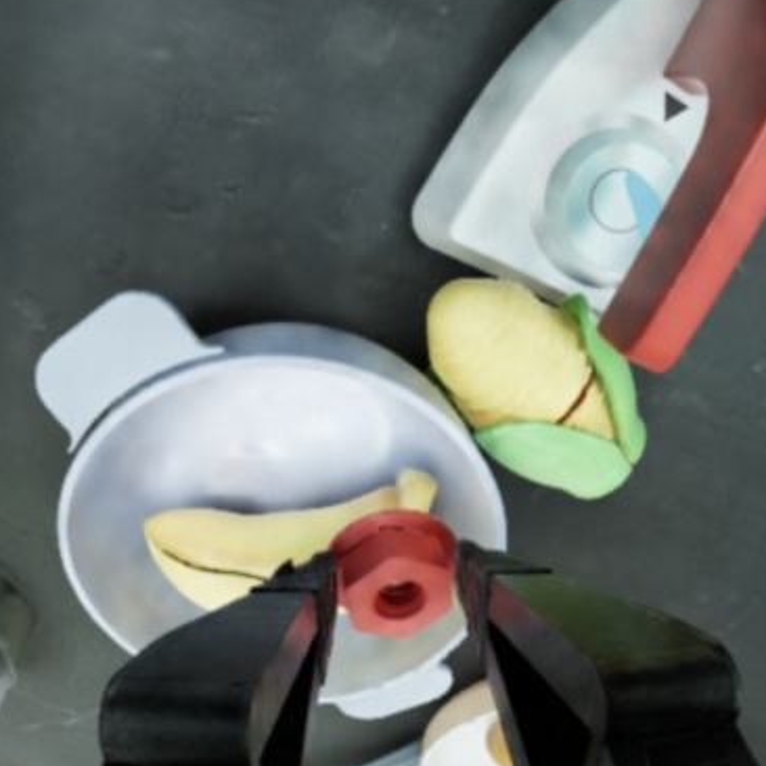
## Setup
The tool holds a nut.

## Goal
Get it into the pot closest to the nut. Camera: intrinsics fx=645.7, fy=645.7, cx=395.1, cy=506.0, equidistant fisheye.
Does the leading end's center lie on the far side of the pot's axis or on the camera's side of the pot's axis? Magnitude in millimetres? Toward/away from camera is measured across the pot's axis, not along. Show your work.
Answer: Leading end at x=390, y=563, pot at x=280, y=570
Gap along the axis ≈ 6.7 mm
Pushed straight in, it lands at x=388, y=545
Its miss has a component of 22.8 px towards the camera
Scale that way ≈ 2.93 px/mm
Offset = 22.8 / 2.93 = 7.8 mm
=> 7.8 mm to the camera's side

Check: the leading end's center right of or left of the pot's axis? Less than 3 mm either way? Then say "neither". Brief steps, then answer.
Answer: Leading end at x=390, y=563, pot at x=280, y=570
Gap along the axis ≈ 6.7 mm
Pushed straight in, it lands at x=388, y=545
Its miss has a component of 109.0 px right
Scale that way ≈ 3.92 px/mm
Offset = 109.0 / 3.92 = 27.8 mm
=> right

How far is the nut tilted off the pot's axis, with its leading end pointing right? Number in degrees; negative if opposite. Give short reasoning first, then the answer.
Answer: Leading end at x=390, y=563
10 mm back along its center line: x=397, y=591
If it were straight, that would be at x=393, y=592
The difference has a component of 4.0 px right
At about 4.28 px/mm, that's 4.0 / 4.28 = 0.9 mm
Its tail end leans asin(0.9 / 10) = 5° that way, so its leading end points left
=> -5

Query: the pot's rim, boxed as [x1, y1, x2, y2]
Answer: [68, 368, 495, 698]

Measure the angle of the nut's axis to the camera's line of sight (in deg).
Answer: 43

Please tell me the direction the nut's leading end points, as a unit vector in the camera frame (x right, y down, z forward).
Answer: [-0.18, -0.59, 0.79]
